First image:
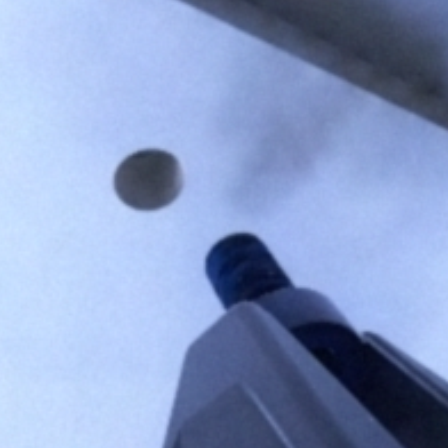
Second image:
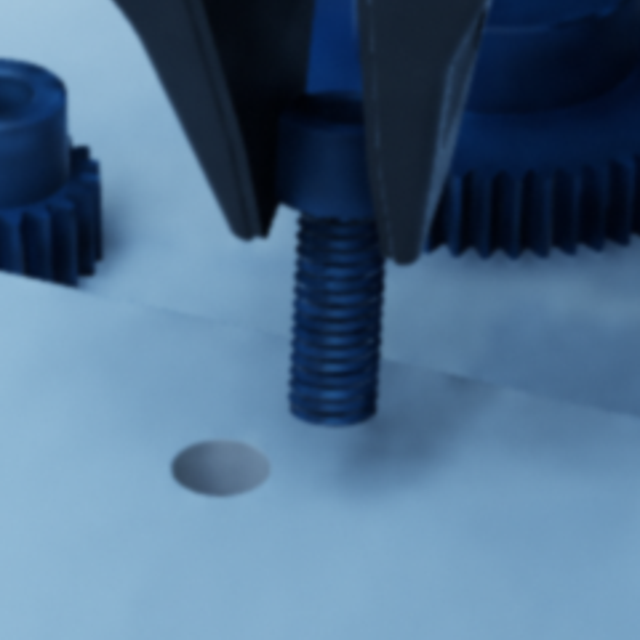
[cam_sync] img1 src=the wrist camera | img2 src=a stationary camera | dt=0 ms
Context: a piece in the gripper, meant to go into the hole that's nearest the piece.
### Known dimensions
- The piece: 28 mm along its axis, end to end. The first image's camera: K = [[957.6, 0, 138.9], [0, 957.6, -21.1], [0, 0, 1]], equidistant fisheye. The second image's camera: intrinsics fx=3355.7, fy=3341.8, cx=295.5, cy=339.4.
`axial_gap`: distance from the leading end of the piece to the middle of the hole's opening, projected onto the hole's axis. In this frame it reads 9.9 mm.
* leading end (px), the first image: x=235, y=260
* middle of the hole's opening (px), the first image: x=149, y=180
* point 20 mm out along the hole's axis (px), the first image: x=170, y=276
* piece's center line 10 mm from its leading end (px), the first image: x=258, y=296
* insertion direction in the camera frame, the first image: [-0.10, -0.34, 0.94]
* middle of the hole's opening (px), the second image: x=221, y=466
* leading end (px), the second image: x=332, y=409
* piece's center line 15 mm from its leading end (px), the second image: x=340, y=251
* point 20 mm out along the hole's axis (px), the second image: x=219, y=283
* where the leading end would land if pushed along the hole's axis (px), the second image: x=330, y=498
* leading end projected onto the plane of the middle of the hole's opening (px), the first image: x=221, y=216
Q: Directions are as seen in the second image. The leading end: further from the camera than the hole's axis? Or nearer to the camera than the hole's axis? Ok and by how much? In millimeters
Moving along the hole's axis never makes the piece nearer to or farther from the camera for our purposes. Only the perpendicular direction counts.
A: 5 mm nearer
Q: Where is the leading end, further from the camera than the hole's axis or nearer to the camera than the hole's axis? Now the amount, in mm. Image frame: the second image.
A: 5 mm nearer
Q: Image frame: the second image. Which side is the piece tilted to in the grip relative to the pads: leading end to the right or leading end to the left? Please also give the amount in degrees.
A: 1 deg right
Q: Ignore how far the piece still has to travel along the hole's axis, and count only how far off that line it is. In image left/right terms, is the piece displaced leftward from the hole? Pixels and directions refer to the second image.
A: No
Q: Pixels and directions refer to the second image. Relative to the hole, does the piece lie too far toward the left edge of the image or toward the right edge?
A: It lies too far toward the right edge.
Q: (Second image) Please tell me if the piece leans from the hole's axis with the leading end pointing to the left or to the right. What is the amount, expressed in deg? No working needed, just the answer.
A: 2 deg left
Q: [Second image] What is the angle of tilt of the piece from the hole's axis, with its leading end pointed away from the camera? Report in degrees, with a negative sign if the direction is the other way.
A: -12
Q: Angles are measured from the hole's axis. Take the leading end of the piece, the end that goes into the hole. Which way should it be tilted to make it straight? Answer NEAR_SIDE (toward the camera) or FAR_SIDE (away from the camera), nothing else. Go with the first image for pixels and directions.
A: NEAR_SIDE
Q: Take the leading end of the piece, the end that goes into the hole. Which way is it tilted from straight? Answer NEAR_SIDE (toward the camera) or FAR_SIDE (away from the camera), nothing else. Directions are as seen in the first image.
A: FAR_SIDE
